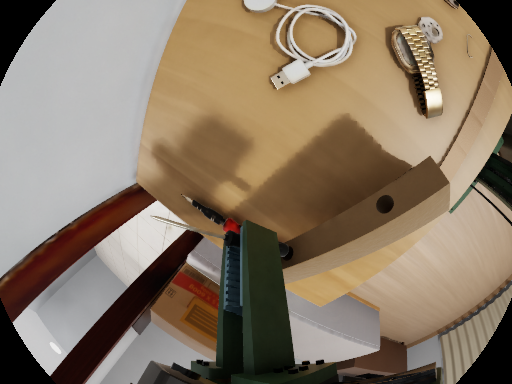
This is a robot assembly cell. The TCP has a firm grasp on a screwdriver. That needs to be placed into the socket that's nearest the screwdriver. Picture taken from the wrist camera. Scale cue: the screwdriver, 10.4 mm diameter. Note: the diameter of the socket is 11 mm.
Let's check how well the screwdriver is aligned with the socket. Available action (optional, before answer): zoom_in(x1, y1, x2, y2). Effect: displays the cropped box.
zoom_in(240, 190, 340, 290)
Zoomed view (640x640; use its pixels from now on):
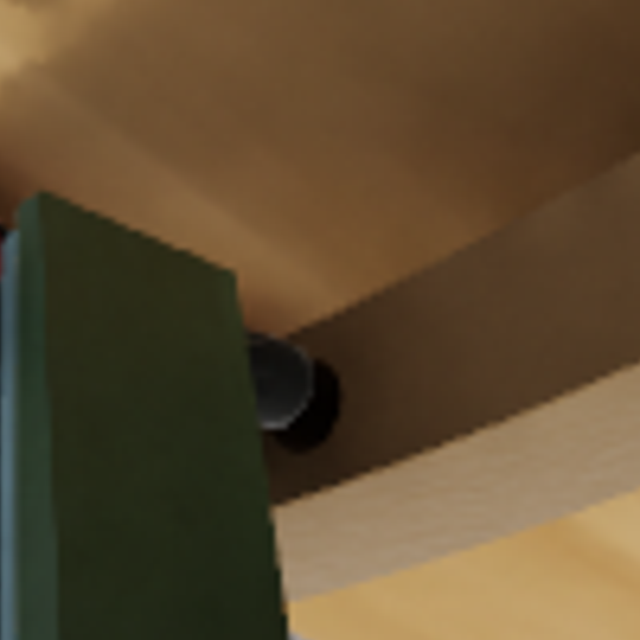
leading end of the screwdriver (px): [287, 385]
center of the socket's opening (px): [304, 406]
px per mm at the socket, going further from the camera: 6.2
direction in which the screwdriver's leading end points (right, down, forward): [0.77, 0.33, 0.55]
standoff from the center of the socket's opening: 3.3 mm
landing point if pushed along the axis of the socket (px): [307, 391]
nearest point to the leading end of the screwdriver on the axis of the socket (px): [285, 400]
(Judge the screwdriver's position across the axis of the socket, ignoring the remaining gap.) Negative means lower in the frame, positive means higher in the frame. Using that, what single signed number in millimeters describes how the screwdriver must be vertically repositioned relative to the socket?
-1.7 mm
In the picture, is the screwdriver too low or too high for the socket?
It's too high in the picture.
